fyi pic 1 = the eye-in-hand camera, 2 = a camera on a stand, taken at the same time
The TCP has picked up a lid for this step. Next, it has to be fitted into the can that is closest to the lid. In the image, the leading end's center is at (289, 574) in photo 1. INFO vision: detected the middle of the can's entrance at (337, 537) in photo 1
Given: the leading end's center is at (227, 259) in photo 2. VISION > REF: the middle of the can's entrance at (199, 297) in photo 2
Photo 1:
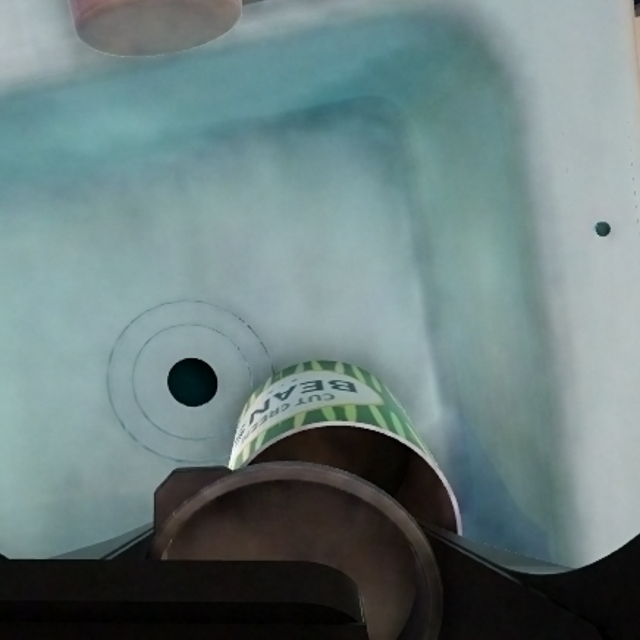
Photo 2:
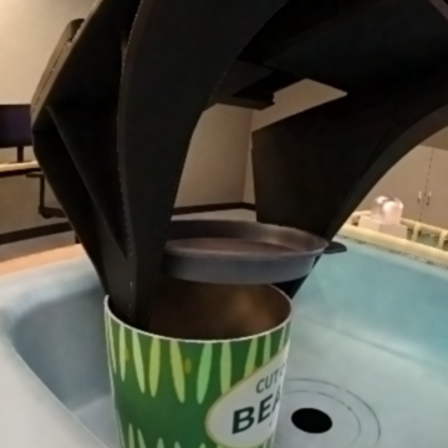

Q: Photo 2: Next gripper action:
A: Tilt the lid's rear end 3° closer to the camera, pivoting on its leading end. Move the lid 0.83 cm left and 0.93 cm closer to the camera. Then guide it straight in.
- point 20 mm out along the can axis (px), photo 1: (347, 594)
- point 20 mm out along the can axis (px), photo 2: (202, 237)
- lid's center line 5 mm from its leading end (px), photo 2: (228, 245)
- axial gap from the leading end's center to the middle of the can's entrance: 1.07 cm
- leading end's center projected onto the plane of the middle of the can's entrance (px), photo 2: (224, 289)
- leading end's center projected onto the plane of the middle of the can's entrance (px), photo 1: (289, 546)

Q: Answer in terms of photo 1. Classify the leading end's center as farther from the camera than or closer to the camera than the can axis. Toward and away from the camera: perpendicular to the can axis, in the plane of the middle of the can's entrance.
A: farther
